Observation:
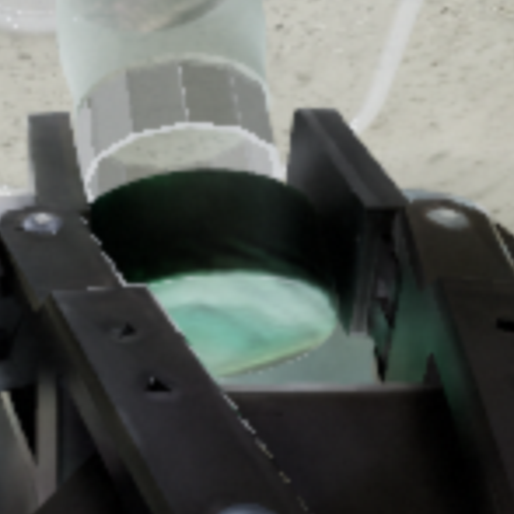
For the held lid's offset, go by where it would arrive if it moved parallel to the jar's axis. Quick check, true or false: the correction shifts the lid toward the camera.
False
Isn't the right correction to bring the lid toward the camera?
No
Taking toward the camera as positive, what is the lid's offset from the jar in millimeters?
8.5 mm
